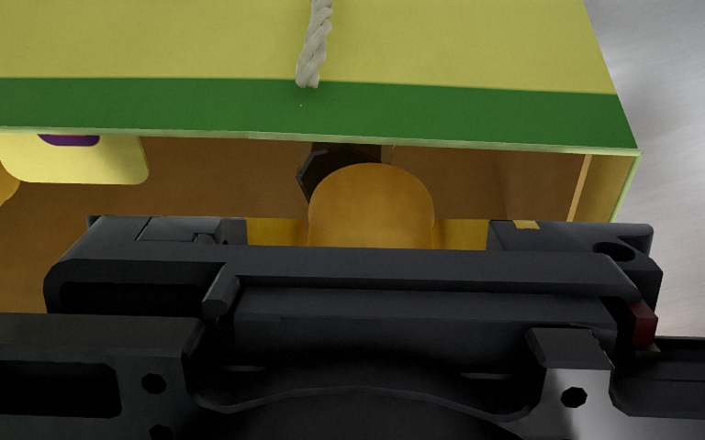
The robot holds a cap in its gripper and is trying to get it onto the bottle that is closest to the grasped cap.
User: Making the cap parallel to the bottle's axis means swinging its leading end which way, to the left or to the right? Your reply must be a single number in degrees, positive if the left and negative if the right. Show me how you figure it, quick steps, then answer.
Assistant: Leading end at (371, 211)
10 mm back along its center line: (370, 237)
If it were straight, that would be at (369, 237)
The difference has a component of 0.8 px to the right
At about 3.84 px/mm, that's 0.8 / 3.84 = 0.2 mm
Its back end leans asin(0.2 / 10) = 1° that way, so its leading end points to the left
Final answer: -1
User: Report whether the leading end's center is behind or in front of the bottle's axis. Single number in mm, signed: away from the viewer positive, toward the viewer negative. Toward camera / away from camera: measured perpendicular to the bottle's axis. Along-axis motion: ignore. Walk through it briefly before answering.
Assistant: Leading end at (371, 211), bottle at (343, 182)
Gap along the axis ≈ 16.9 mm
Pushed straight on, it lands at (373, 172)
Its miss has a component of 13.4 px toward the viewer
Scale that way ≈ 2.59 px/mm
Offset = 13.4 / 2.59 = 5.2 mm
Final answer: -5.2
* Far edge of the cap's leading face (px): (366, 253)
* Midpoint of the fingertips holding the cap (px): (370, 246)
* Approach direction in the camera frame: [0.07, -0.69, 0.72]
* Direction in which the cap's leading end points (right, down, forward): [0.04, -0.69, 0.73]
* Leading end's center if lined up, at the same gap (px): (338, 222)
